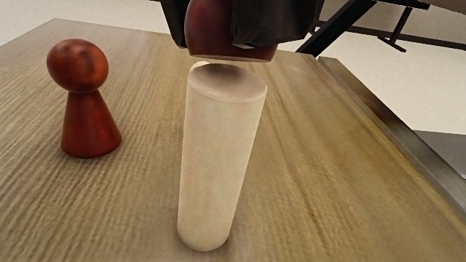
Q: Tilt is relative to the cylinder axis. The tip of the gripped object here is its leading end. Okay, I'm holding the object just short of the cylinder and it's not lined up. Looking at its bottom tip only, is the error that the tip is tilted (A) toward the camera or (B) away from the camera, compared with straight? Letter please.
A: A

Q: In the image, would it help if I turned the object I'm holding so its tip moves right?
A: No
